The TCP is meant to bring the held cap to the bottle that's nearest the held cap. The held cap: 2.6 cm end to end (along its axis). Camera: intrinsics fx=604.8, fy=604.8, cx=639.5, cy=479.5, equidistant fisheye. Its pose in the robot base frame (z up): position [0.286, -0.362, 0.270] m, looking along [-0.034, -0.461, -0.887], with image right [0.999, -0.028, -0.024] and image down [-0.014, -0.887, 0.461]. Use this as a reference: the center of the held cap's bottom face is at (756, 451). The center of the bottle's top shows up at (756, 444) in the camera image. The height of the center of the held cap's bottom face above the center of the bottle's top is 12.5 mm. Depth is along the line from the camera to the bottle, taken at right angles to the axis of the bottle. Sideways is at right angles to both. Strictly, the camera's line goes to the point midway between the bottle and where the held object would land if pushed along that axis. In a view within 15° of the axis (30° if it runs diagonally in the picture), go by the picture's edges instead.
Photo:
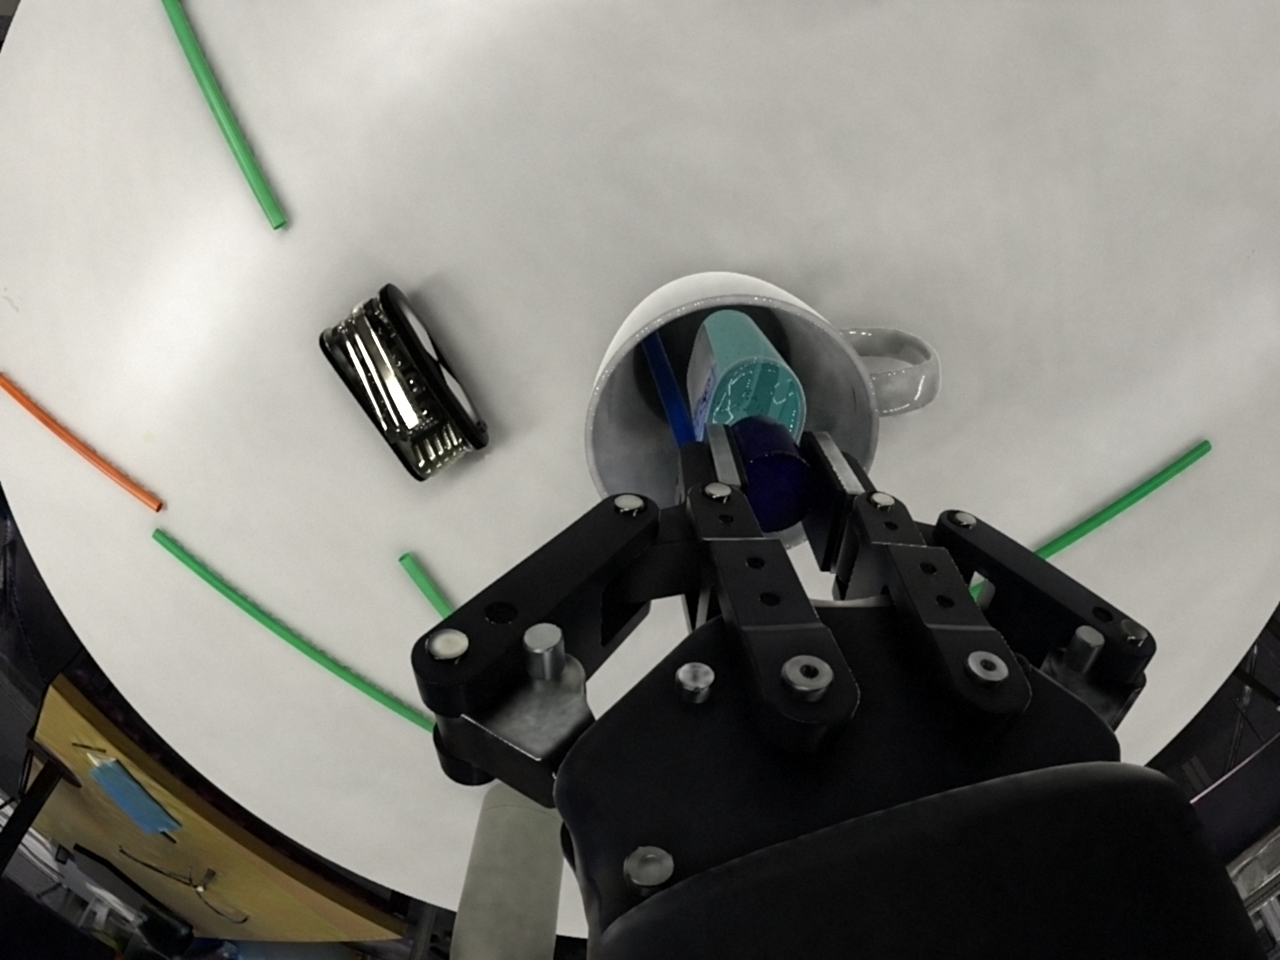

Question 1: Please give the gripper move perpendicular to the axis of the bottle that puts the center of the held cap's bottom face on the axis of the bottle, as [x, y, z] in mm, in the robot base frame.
[2.0, -3.6, 0.0]
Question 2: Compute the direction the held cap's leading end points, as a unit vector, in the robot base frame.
[-0.01, 0.00, -1.00]
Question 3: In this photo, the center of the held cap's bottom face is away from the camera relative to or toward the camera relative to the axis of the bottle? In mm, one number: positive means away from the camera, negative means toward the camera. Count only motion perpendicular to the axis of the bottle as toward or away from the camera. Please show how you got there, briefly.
Leading end at (756, 451), bottle at (756, 444)
Gap along the axis ≈ 12.5 mm
Pushed straight on, it lands at (750, 433)
Its miss has a component of 12.2 px toward the camera
Scale that way ≈ 2.95 px/mm
Offset = 12.2 / 2.95 = 4.1 mm
=> -4.1
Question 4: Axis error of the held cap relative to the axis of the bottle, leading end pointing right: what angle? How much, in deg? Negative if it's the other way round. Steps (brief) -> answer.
Leading end at (756, 451)
20 mm back along its center line: (768, 483)
If it were straight, that would be at (767, 483)
The difference has a component of 1.1 px right
At about 3.86 px/mm, that's 1.1 / 3.86 = 0.3 mm
Its tail end leans asin(0.3 / 20) = 1° that way, so its leading end points left
=> -1
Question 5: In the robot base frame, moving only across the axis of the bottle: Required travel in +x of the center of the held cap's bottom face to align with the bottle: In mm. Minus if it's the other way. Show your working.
Move right ≈ 0.6 mm, along [0.93, 0.36, 0.00]
Move away from the camera ≈ 4.1 mm, along [0.36, -0.93, 0.00]
x: 0.6 × 0.93 + 4.1 × 0.36 = 2.0 mm
=> 2.0
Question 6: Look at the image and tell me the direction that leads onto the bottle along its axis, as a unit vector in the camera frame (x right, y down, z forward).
[0.02, -0.46, 0.89]
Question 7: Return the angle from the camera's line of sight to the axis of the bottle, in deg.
26°
